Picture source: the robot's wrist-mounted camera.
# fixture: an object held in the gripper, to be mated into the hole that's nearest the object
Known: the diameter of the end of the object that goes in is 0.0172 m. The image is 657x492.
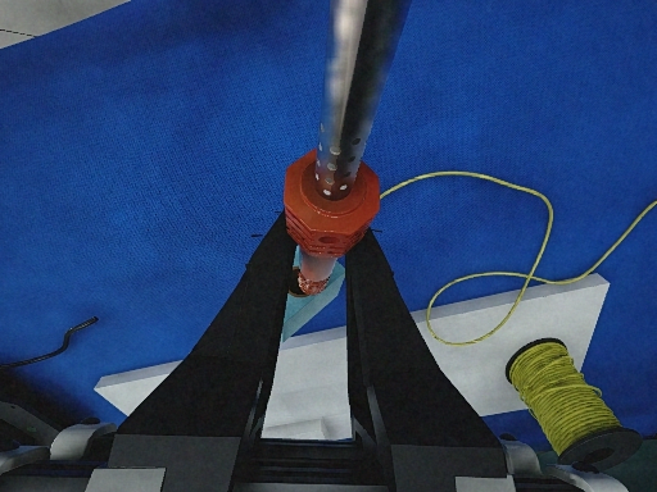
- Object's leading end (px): (312, 281)
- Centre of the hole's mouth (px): (300, 281)
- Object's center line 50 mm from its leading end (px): (318, 256)
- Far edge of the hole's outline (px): (302, 268)
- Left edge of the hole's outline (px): (286, 279)
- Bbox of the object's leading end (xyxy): [298, 268, 326, 295]
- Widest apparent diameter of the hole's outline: 29 px
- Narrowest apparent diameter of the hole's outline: 26 px
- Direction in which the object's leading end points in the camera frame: [-0.10, 0.34, 0.94]
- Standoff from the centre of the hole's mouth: 3 mm
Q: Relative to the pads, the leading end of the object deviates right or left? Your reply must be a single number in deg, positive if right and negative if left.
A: 0
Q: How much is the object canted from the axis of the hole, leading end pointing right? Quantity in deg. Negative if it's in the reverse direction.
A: 0
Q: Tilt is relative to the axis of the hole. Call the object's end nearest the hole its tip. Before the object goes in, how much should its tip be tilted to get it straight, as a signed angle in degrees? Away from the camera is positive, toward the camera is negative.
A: -12°
